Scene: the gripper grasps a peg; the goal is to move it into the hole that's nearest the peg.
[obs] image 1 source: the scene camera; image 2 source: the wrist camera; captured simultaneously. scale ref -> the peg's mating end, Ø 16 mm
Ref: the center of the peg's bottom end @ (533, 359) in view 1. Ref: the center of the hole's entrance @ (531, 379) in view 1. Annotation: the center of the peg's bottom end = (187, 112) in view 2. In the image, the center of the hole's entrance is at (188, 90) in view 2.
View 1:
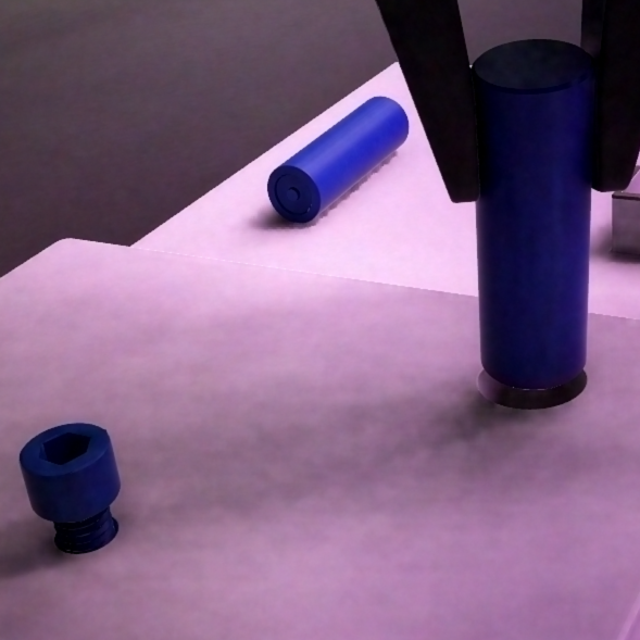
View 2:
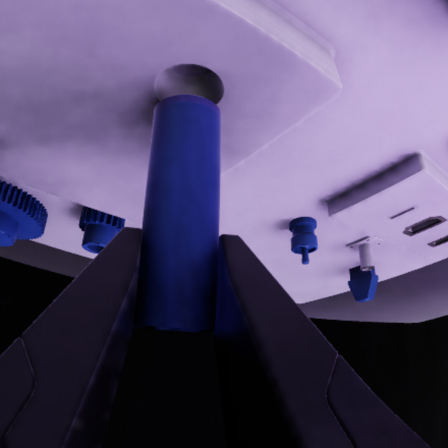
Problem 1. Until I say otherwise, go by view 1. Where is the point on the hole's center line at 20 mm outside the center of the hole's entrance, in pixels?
(526, 266)

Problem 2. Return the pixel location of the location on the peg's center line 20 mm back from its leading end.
(532, 250)

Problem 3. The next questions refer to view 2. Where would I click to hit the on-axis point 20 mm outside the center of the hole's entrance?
(183, 158)

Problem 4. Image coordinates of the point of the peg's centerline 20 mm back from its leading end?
(182, 190)

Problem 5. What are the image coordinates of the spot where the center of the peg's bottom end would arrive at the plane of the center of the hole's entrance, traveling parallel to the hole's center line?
(188, 96)

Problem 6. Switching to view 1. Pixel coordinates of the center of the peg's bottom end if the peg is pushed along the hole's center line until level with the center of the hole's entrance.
(534, 387)

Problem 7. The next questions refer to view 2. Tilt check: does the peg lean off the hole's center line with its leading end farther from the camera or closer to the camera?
Closer

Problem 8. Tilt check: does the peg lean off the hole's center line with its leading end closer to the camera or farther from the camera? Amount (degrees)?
8 degrees closer

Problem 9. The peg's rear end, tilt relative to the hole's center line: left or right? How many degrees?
1 degree right

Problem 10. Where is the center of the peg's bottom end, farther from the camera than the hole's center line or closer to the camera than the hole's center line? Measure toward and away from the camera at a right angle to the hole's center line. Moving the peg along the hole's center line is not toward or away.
Farther

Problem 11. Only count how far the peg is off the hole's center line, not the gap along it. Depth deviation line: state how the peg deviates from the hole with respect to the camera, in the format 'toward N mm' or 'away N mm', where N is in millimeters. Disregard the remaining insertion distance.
away 2.4 mm

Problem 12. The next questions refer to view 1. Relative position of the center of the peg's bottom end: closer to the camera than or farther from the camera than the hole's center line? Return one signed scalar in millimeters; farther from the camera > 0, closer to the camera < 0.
-2.3
